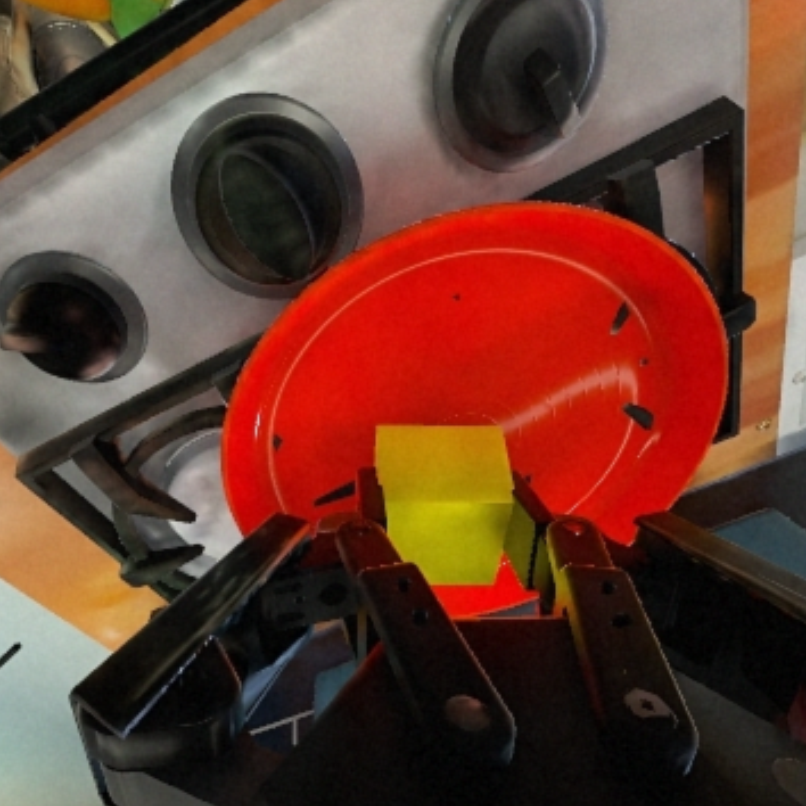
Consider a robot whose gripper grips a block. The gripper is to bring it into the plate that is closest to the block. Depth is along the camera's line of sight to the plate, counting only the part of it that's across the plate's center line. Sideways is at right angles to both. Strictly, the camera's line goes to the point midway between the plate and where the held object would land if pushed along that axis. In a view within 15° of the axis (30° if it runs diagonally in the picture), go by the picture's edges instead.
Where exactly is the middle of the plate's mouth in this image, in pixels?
(474, 472)

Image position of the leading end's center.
(432, 471)

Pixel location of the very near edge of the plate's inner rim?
(387, 244)

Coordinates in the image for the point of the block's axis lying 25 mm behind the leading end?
(443, 524)

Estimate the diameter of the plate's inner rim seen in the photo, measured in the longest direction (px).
515 px

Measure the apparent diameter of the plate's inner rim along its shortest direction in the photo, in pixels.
379 px

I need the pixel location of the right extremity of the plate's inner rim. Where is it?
(723, 375)

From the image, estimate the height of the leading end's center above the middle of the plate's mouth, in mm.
8.6 mm

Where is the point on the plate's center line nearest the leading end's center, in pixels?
(481, 487)

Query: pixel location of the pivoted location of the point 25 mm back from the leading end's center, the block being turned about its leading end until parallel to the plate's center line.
(451, 523)

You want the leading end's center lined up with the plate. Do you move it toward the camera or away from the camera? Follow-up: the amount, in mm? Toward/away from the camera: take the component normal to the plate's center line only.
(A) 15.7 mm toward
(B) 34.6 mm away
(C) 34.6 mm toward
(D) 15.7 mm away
D

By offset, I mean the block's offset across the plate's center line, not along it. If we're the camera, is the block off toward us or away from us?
toward us

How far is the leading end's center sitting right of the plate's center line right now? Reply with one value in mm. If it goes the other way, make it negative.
-13.4

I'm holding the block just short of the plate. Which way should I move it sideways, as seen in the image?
Right.

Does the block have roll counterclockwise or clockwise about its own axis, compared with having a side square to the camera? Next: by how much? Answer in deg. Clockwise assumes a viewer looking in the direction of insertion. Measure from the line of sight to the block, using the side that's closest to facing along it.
Clockwise, 14 degrees
